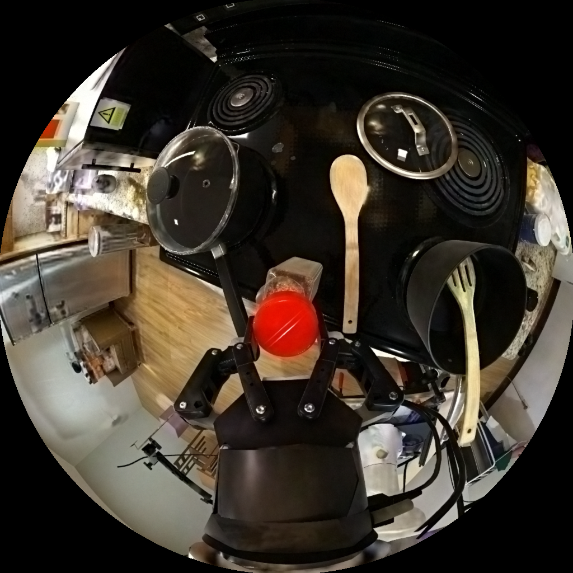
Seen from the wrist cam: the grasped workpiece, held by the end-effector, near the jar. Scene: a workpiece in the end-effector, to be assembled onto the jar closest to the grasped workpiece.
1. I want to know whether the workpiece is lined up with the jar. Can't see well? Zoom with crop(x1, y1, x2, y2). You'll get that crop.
crop(230, 240, 380, 390)
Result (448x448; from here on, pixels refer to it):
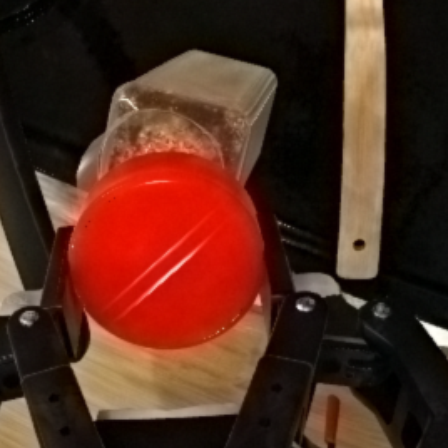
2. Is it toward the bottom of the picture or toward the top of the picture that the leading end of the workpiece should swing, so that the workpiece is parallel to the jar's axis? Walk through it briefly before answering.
Leading end at (168, 239)
20 mm back along its center line: (166, 266)
If it were straight, that would be at (147, 268)
The difference has a component of 3.5 px toward the top of the picture
At about 3.11 px/mm, that's 3.5 / 3.11 = 1.1 mm
Its rear end leans asin(1.1 / 20) = 3° that way, so its leading end points toward the bottom of the picture
Final answer: up
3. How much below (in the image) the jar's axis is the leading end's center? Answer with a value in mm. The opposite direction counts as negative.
3.3
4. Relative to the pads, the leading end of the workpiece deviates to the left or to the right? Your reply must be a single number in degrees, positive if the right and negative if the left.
1
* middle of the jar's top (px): (140, 194)
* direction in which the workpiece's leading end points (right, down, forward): [0.03, -0.22, 0.97]
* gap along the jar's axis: 25.2 mm
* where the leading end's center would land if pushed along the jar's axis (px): (189, 208)
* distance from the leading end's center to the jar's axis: 18.2 mm
